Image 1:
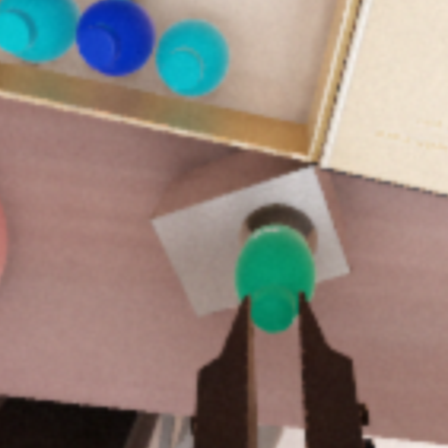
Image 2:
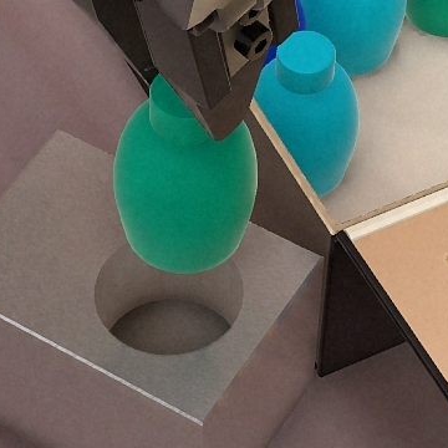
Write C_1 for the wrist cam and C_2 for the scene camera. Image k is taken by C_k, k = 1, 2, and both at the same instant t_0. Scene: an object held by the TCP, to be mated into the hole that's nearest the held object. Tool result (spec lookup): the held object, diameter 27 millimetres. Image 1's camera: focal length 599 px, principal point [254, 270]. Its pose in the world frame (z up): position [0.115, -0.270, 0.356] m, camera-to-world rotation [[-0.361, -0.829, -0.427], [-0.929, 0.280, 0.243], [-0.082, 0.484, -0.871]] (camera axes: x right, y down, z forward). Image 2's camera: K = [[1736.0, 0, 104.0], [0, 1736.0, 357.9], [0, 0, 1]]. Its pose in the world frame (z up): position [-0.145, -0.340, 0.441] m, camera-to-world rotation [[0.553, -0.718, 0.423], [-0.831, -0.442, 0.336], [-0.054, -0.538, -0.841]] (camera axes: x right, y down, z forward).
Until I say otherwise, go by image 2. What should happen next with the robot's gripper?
Shift the object 3.6 mm left and 2.1 mm to the near side. Then guide it straight in.
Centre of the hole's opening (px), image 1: [277, 240]
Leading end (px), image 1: [276, 253]
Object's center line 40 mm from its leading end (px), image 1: [272, 313]
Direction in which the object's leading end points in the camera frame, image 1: [0.06, -0.47, 0.88]
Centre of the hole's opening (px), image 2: [168, 292]
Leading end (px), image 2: [184, 228]
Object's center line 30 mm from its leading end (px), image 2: [186, 129]
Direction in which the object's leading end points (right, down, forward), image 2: [0.03, 0.53, 0.85]
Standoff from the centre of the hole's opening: 18.7 mm
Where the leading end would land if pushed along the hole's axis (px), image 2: [185, 283]
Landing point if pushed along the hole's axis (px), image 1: [279, 230]
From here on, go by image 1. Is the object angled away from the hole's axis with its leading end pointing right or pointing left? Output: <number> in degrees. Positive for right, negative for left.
-1.1
